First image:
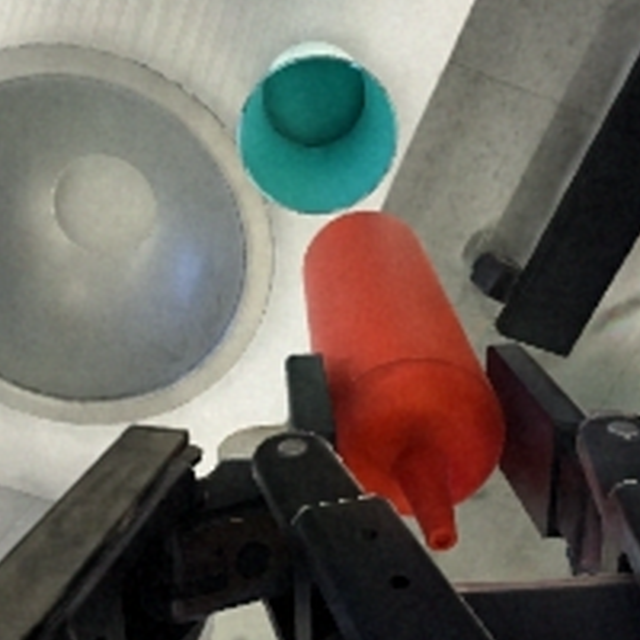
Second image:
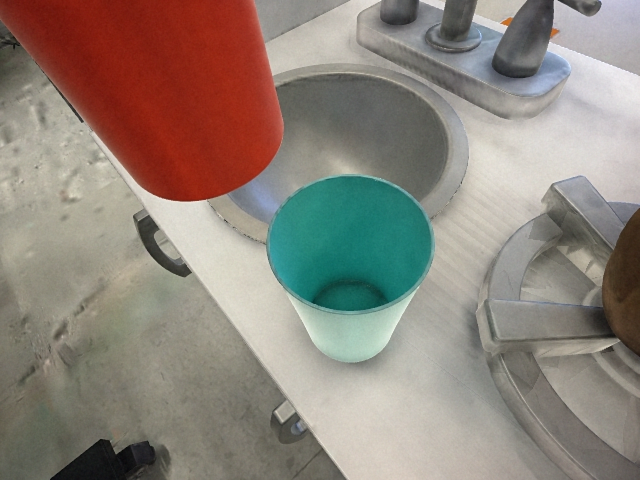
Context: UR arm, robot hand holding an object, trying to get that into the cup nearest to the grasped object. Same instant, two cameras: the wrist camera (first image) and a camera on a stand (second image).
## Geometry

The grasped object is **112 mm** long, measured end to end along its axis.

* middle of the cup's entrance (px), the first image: (317, 138)
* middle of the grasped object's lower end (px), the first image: (363, 266)
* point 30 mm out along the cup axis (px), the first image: (320, 164)
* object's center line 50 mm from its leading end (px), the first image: (388, 353)
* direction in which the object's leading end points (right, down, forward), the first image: [0.00, -0.45, 0.89]
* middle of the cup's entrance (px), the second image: (348, 235)
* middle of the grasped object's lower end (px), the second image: (208, 143)
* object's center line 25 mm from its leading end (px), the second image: (151, 27)
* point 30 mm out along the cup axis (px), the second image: (348, 159)
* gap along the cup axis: 34 mm
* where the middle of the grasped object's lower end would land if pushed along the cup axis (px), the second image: (246, 231)
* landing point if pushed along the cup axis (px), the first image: (355, 226)

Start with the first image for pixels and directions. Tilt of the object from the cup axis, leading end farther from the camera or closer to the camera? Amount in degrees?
closer, 1°

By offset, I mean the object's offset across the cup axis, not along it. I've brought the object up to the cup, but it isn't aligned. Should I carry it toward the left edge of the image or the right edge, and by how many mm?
The left edge, 7 mm

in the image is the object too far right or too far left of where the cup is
too far right

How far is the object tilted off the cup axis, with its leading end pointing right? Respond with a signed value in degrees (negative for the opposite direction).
-2

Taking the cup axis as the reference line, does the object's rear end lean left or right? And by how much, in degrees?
right, 2°

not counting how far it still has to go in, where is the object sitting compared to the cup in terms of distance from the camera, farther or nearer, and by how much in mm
farther, 30 mm

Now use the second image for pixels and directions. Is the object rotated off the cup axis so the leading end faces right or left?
right

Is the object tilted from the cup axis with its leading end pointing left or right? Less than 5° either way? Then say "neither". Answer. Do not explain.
neither
